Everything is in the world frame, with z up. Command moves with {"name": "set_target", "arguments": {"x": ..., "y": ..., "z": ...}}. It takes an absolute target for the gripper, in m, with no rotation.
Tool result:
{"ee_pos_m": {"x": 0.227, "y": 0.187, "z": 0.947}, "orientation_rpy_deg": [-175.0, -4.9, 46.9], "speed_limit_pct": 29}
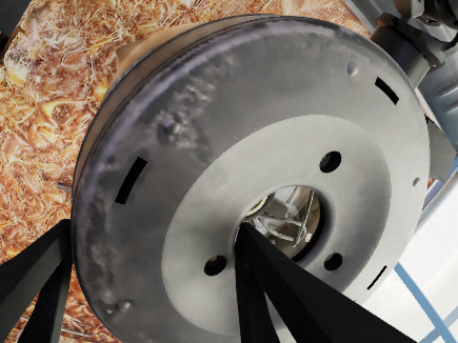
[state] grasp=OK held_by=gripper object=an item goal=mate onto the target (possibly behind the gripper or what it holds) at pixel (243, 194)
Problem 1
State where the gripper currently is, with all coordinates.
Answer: {"x": 0.227, "y": 0.187, "z": 0.947}
